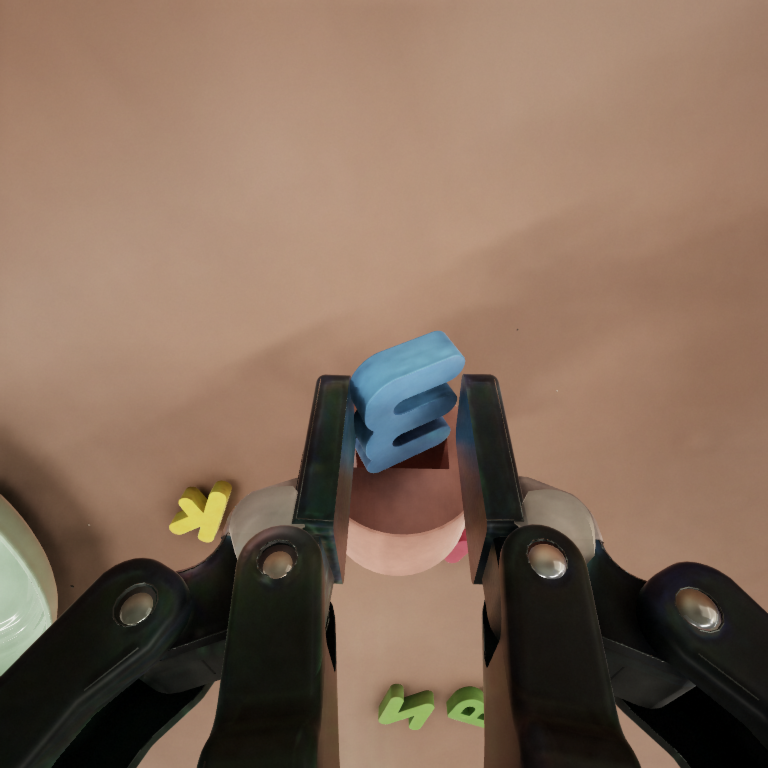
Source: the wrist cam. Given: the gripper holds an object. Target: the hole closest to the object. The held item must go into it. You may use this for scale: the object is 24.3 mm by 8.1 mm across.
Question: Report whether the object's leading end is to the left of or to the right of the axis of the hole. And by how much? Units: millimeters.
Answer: Right, 0.1 mm
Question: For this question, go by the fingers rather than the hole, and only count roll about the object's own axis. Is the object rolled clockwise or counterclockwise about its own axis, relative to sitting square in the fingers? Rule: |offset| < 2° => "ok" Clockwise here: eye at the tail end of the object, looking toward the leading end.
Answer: Counterclockwise
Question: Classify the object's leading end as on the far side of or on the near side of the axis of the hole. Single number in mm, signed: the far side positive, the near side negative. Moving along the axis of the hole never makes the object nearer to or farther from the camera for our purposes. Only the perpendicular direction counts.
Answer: -0.6
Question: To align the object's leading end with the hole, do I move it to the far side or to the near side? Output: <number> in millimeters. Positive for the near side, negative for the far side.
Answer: -0.6
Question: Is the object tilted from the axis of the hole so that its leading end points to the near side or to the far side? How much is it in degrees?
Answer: Near side, 1°
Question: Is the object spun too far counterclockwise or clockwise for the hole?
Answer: Counterclockwise
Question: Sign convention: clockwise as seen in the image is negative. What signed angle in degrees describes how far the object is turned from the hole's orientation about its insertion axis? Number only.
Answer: 28
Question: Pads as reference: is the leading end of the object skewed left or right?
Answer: Left
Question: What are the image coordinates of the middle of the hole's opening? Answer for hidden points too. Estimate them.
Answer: (400, 452)
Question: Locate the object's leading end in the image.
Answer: (401, 447)
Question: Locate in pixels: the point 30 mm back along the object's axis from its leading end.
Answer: (406, 376)
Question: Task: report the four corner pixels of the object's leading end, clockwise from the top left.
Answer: (357, 451), (428, 420), (444, 443), (371, 476)
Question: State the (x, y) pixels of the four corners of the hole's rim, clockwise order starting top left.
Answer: (354, 435), (446, 437), (449, 469), (352, 467)
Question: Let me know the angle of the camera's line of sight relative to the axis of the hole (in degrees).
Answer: 29°
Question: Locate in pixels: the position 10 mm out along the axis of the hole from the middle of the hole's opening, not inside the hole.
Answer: (402, 433)
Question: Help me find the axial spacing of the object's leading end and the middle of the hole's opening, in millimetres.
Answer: 3.8 mm
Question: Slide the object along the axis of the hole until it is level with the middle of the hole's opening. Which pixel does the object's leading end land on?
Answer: (400, 454)
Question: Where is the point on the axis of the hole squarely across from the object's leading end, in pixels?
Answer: (401, 445)
